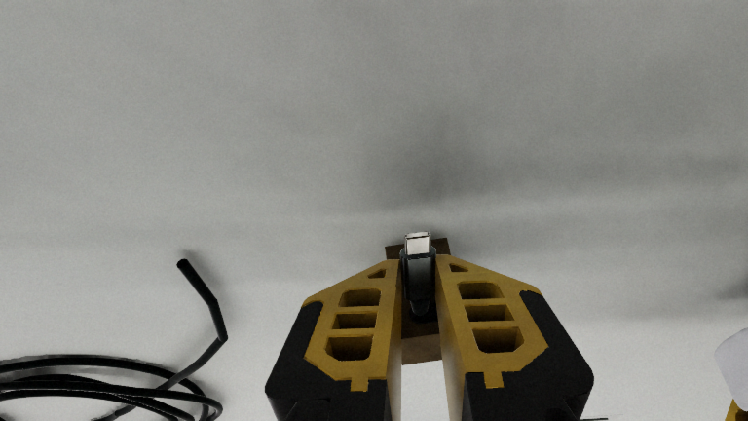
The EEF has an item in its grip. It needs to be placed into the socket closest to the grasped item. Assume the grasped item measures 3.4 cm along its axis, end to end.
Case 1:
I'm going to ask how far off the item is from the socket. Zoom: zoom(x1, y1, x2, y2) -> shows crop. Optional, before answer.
zoom(350, 220, 500, 370)
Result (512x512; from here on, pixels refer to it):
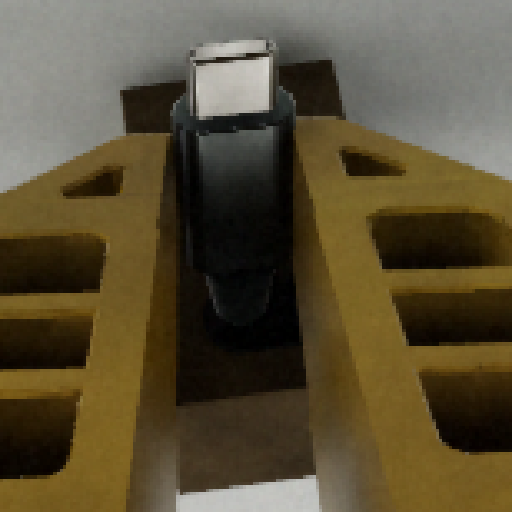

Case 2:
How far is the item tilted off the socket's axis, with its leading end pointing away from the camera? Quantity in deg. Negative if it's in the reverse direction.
-16

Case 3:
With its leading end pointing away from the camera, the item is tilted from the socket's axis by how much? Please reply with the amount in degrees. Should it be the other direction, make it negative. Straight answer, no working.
-16

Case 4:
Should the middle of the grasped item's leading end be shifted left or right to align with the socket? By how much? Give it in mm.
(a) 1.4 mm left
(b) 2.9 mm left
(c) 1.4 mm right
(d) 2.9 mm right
d

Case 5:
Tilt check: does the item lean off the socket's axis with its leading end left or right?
left
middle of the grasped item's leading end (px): (241, 308)
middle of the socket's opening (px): (270, 312)
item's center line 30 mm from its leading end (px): (232, 84)
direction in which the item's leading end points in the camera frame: [0.08, 0.80, 0.60]
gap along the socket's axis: 2.6 mm
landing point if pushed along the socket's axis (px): (242, 319)
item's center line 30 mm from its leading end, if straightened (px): (227, 157)
